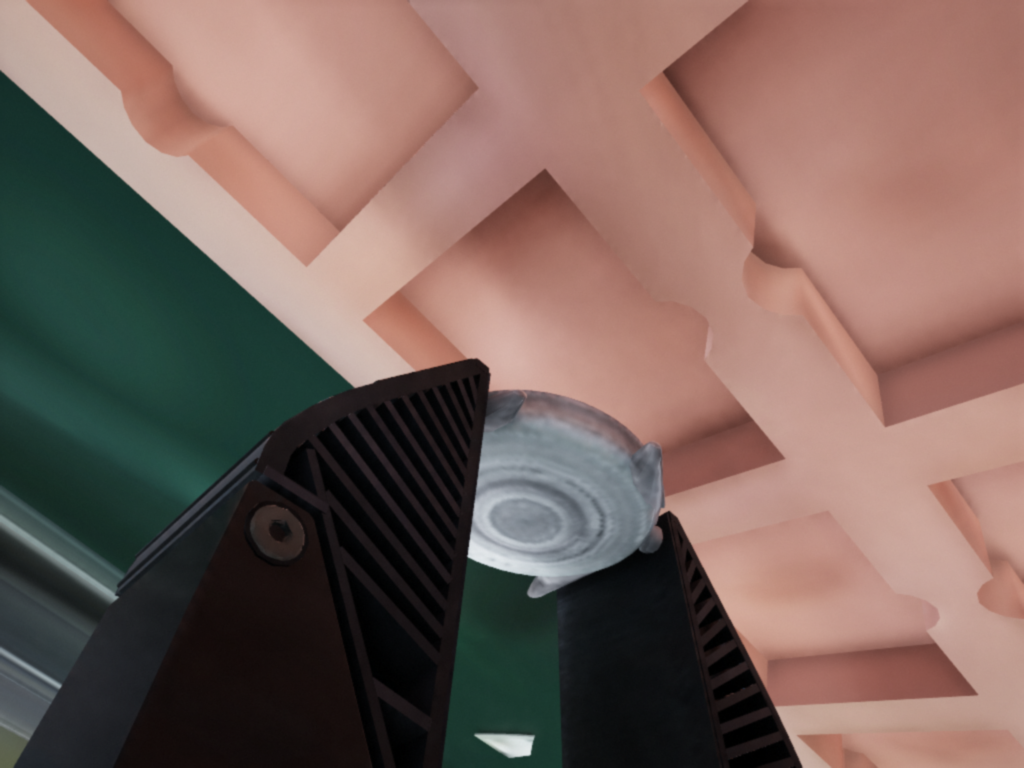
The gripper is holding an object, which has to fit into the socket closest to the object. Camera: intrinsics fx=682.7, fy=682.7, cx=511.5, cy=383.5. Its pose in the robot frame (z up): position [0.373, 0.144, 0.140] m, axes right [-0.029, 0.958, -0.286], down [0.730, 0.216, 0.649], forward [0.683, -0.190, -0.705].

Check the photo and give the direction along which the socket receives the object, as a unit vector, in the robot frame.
[0.00, 0.00, -1.00]
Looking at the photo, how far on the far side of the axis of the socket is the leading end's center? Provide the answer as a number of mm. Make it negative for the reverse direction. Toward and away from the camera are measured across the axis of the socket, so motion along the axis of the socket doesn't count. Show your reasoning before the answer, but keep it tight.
Leading end at x=533, y=471, socket at x=566, y=383
Gap along the axis ≈ 37.4 mm
Pushed straight in, it lands at x=580, y=340
Its miss has a component of 45.5 px nearer to the camera
Scale that way ≈ 3.44 px/mm
Offset = 45.5 / 3.44 = 13.2 mm
So: -13.2
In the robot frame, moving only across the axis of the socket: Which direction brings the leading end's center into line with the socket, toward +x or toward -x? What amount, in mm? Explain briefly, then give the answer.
Move to the right ≈ 0.2 mm, along [0.17, 0.99, 0.00]
Move further from the camera ≈ 13.2 mm, along [0.99, -0.17, 0.00]
x: 0.2 × 0.17 + 13.2 × 0.99 = 13.1 mm
So: +x, 13.1 mm
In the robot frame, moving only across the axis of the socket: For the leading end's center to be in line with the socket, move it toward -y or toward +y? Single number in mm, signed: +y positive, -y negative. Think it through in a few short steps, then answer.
Move to the right ≈ 0.2 mm, along [0.17, 0.99, 0.00]
Move further from the camera ≈ 13.2 mm, along [0.99, -0.17, 0.00]
y: 0.2 × 0.99 + 13.2 × -0.17 = -2.0 mm
So: -2.0
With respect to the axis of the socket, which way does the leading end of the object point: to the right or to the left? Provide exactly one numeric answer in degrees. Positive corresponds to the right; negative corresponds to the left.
-7
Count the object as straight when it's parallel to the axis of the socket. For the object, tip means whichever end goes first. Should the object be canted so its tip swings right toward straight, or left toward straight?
Right
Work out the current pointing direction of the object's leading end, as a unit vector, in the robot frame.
[-0.01, -0.13, -0.99]
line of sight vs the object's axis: 51 degrees
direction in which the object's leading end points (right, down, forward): [0.16, -0.68, 0.72]
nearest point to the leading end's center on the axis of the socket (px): x=520, y=514
